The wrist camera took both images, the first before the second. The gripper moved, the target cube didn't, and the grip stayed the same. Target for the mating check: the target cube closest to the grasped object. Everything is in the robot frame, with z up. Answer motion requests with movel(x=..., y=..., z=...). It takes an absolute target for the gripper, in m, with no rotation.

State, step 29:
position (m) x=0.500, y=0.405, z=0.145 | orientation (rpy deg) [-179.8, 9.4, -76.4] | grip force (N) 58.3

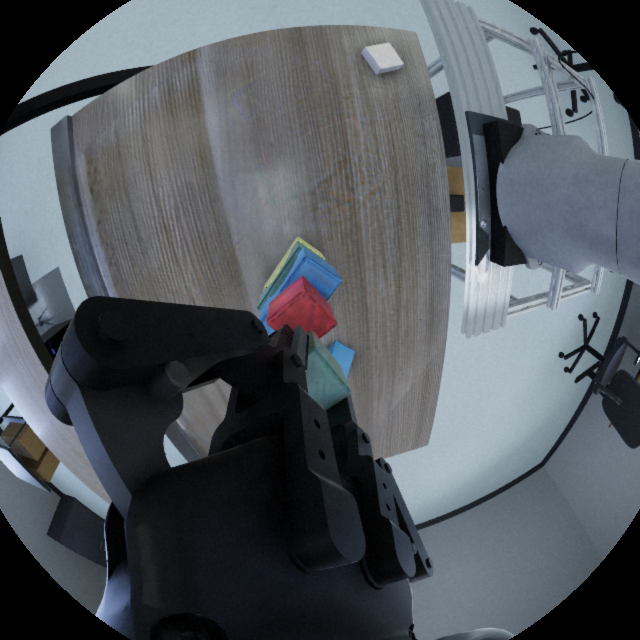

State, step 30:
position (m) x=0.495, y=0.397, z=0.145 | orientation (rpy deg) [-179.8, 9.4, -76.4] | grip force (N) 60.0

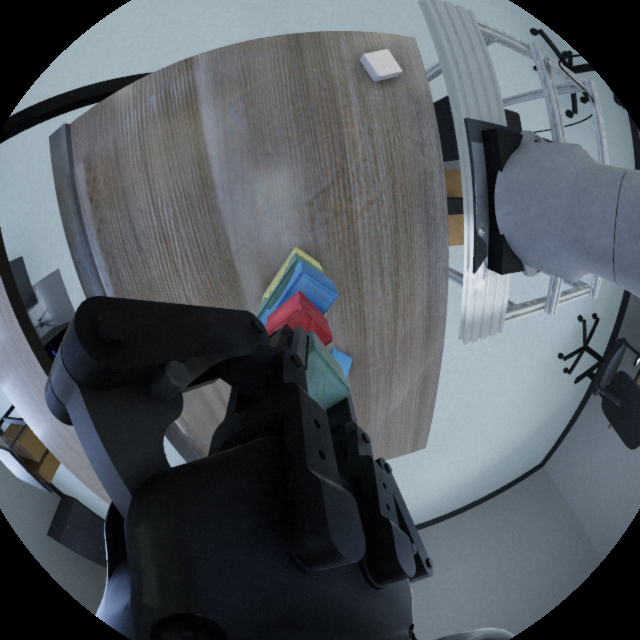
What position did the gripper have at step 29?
x=0.500, y=0.405, z=0.145
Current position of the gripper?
x=0.495, y=0.397, z=0.145
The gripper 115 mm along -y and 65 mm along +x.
movel(x=0.560, y=0.282, z=0.145)
